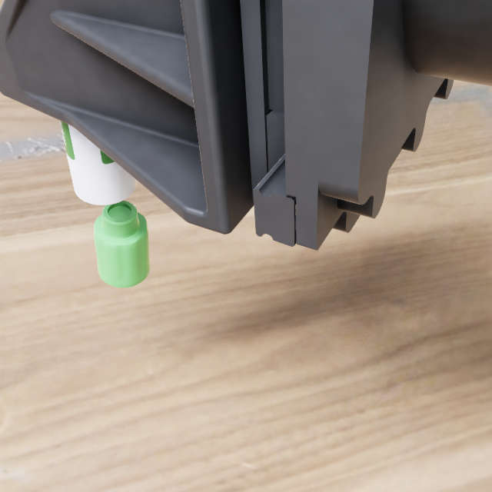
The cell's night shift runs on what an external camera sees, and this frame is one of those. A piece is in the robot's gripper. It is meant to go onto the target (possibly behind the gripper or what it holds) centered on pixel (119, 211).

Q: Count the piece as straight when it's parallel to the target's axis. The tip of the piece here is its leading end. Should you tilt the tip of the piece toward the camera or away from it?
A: away

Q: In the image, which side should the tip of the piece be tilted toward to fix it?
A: Left

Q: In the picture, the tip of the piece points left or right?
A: right

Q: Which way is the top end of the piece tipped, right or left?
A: It's tipped left.

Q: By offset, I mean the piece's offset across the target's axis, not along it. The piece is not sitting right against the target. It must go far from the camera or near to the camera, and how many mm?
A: Far from the camera, by 3 mm.

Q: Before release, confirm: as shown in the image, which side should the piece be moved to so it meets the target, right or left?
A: Right

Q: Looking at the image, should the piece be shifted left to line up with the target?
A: No

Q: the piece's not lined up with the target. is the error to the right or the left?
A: to the left
